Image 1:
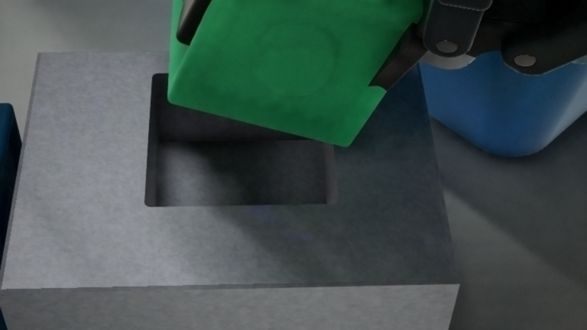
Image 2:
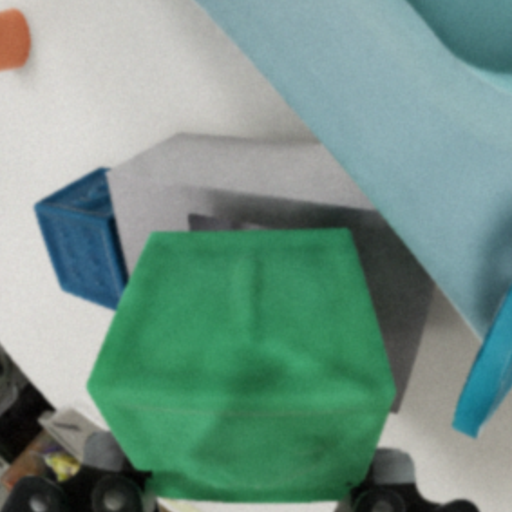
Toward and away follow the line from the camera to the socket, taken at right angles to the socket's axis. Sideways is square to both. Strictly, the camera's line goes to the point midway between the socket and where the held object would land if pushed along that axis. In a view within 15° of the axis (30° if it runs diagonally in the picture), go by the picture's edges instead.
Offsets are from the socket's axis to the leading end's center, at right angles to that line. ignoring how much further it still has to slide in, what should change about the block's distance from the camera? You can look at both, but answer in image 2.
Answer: make it farther
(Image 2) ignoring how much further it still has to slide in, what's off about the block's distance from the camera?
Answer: it's too close
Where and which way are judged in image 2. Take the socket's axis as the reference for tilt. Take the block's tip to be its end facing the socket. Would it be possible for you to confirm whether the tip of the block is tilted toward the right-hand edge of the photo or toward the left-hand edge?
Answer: It is tilted toward the left-hand edge.
